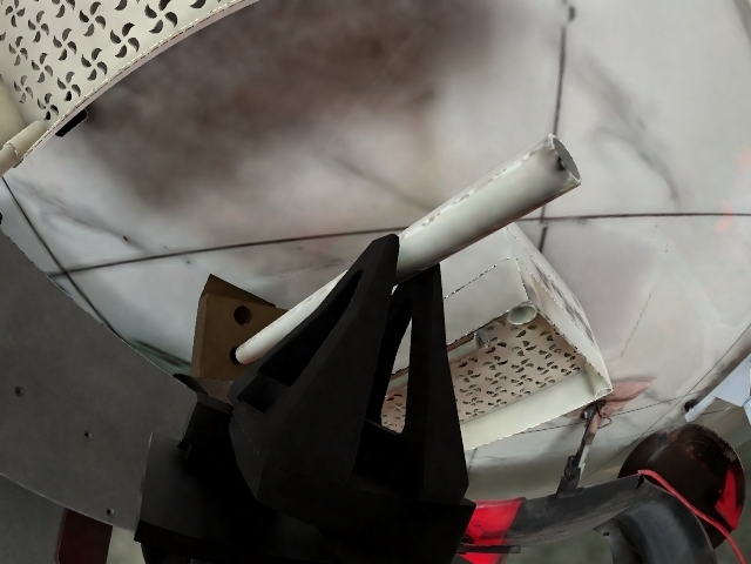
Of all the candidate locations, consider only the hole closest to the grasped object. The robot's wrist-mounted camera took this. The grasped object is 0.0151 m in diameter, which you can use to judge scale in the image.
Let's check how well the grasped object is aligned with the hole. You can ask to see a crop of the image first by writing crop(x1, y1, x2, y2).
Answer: crop(170, 290, 290, 410)
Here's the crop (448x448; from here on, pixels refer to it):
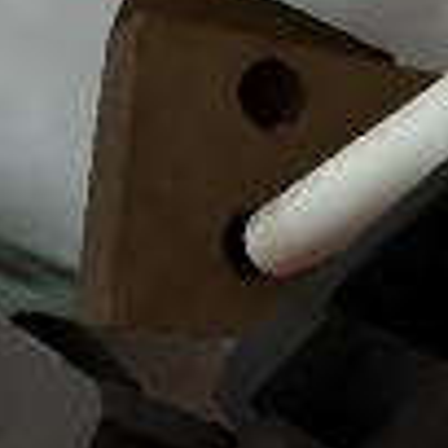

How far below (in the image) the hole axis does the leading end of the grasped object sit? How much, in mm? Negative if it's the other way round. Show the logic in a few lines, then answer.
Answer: Leading end at (278, 241), hole at (257, 244)
Gap along the axis ≈ 15.4 mm
Pushed straight in, it lands at (255, 243)
Its miss has a component of 1.5 px up in the image
Scale that way ≈ 4.56 px/mm
Offset = 1.5 / 4.56 = 0.3 mm
=> -0.3

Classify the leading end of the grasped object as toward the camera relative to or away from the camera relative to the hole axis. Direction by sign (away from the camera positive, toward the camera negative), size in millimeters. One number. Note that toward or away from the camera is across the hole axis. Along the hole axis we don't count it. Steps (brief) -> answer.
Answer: Leading end at (278, 241), hole at (257, 244)
Gap along the axis ≈ 15.4 mm
Pushed straight in, it lands at (255, 243)
Its miss has a component of 2.0 px toward the camera
Scale that way ≈ 4.21 px/mm
Offset = 2.0 / 4.21 = 0.5 mm
=> -0.5

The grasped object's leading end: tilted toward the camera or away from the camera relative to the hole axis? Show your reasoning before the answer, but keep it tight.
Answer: Leading end at (278, 241)
50 mm back along its center line: (356, 193)
If it were straight, that would be at (373, 231)
The difference has a component of 11.4 px toward the camera
At about 5.09 px/mm, that's 11.4 / 5.09 = 2.2 mm
Its back end leans asin(2.2 / 50) = 3° that way, so its leading end points away from the camera
=> Away

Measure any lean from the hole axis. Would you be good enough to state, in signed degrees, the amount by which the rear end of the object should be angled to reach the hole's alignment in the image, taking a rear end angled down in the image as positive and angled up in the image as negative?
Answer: +8°

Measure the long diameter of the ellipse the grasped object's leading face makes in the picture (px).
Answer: 72 px

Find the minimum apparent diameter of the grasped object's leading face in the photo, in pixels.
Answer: 66 px

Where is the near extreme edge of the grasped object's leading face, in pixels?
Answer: (244, 244)

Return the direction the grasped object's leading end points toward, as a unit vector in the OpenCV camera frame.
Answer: [-0.59, 0.34, 0.73]
